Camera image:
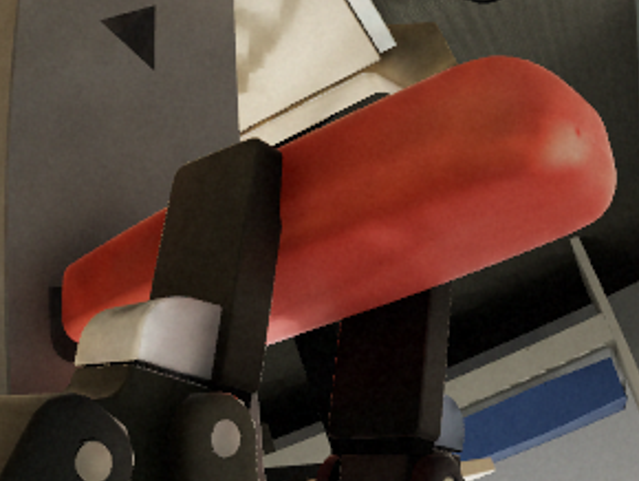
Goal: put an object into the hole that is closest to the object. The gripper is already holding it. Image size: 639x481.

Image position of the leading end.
[146, 316]
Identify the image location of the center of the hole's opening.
[141, 316]
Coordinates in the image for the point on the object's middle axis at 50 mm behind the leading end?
[303, 247]
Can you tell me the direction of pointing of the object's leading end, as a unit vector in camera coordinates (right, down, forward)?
[-0.75, 0.30, 0.58]
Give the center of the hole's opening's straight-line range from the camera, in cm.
17.1 cm
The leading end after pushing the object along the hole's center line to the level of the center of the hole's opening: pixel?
[141, 317]
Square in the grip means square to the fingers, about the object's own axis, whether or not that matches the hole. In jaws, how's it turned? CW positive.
-7.4°
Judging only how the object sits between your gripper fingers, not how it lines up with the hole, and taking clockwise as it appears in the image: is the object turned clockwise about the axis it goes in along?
No
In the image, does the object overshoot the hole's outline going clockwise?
Yes.
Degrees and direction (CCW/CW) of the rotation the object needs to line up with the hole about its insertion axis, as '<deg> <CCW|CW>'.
7.7 CCW
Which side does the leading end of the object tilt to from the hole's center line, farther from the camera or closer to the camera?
closer
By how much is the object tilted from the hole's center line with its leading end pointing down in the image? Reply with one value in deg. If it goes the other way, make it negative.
6.6
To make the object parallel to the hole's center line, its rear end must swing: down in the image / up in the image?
down
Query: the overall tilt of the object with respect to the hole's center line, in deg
7.0°
